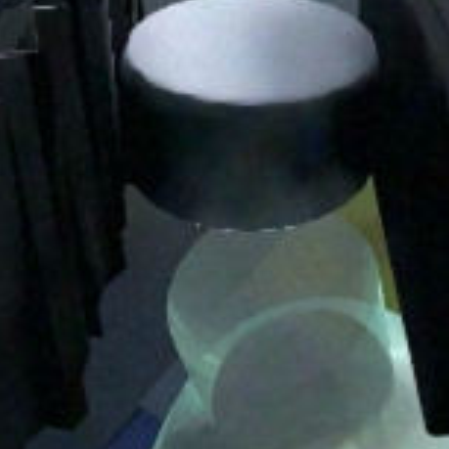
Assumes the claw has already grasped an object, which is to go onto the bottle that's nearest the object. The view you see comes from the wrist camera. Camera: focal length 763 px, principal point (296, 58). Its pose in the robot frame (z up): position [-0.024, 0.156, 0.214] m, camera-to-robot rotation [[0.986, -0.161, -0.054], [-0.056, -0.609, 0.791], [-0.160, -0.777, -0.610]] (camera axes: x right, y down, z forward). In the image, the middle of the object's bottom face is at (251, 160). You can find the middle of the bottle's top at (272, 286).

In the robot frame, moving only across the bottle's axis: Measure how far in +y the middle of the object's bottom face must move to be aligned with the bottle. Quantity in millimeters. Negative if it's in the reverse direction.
-8.8
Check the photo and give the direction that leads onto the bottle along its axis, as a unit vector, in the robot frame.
[0.00, 0.00, -1.00]
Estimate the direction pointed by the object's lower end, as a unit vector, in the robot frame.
[-0.19, -0.19, -0.96]
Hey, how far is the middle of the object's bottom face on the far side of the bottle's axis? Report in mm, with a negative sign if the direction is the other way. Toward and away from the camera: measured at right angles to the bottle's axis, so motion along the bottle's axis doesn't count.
8.6
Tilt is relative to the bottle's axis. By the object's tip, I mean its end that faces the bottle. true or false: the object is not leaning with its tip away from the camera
true
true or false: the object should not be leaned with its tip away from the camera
false
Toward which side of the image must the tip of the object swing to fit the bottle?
Right
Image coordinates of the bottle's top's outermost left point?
(166, 320)
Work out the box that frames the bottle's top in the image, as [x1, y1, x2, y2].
[166, 203, 380, 390]
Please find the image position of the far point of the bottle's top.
(250, 208)
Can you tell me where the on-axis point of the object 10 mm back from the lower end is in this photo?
(251, 74)
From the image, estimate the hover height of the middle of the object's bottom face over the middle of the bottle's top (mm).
9.6
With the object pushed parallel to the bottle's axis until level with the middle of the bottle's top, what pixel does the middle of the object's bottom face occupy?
(268, 220)
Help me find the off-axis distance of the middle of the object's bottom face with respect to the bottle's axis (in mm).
8.8
